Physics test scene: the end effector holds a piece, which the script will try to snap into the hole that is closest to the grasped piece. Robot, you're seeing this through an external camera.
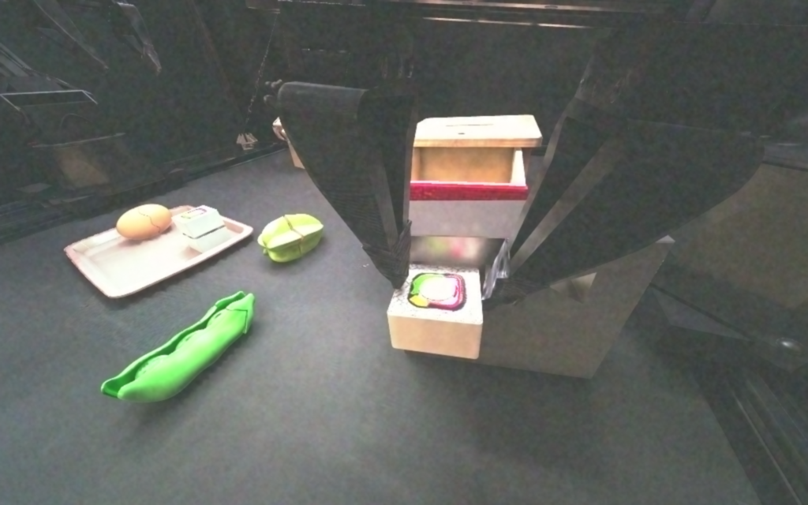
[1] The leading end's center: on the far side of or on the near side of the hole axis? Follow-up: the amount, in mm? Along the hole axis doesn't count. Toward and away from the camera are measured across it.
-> 0 mm
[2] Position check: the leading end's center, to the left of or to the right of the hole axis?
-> left
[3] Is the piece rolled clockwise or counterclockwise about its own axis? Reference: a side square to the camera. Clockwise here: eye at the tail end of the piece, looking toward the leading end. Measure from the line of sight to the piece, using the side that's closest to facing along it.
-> counterclockwise
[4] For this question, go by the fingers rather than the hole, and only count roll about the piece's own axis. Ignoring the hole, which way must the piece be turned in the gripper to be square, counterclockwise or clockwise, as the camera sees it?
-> It must be turned clockwise in the gripper.
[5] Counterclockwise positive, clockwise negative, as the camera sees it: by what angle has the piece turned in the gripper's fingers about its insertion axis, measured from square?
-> 9°
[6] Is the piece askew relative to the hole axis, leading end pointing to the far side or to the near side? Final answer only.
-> far side
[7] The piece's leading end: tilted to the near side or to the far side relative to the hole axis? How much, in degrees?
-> 4° to the far side
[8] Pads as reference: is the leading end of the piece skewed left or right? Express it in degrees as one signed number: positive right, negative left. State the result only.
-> -4
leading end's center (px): [440, 281]
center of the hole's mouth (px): [450, 279]
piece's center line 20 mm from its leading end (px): [436, 308]
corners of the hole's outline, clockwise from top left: [412, 260], [491, 264], [486, 298], [415, 293]
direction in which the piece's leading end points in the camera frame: [0.22, -0.52, 0.83]
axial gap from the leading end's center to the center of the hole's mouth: 3 mm
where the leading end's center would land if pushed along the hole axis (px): [441, 278]
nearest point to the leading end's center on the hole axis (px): [449, 283]
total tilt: 4°
